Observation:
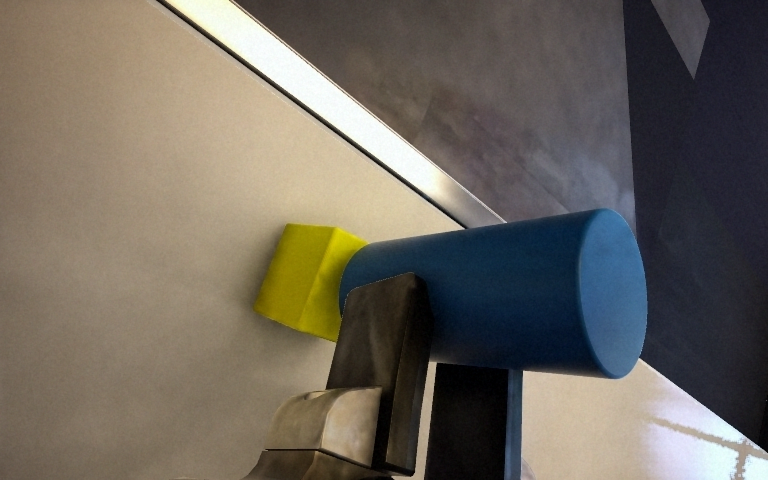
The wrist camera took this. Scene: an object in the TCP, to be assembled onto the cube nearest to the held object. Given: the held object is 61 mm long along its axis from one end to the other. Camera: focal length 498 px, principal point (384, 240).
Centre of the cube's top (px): (358, 294)
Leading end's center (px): (382, 298)
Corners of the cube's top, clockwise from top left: (336, 224), (411, 263), (379, 357), (296, 330)
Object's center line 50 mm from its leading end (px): (561, 295)
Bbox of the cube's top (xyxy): [296, 224, 411, 357]
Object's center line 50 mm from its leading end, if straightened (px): (548, 338)
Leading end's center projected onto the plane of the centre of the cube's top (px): (369, 295)

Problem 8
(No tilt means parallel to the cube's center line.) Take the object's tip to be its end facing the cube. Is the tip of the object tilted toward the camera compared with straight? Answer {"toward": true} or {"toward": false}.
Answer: {"toward": true}

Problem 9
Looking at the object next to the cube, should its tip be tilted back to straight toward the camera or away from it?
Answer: Its tip should be tilted back away from the camera.

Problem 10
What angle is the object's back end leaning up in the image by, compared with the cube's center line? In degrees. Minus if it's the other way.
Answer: 10

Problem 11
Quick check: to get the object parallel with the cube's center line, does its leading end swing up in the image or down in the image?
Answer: Up

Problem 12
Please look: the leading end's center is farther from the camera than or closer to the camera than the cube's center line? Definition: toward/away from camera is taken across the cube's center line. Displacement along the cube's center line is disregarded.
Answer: Farther

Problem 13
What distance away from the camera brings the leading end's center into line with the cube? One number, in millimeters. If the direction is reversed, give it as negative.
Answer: -3.5
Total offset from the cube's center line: 3.5 mm
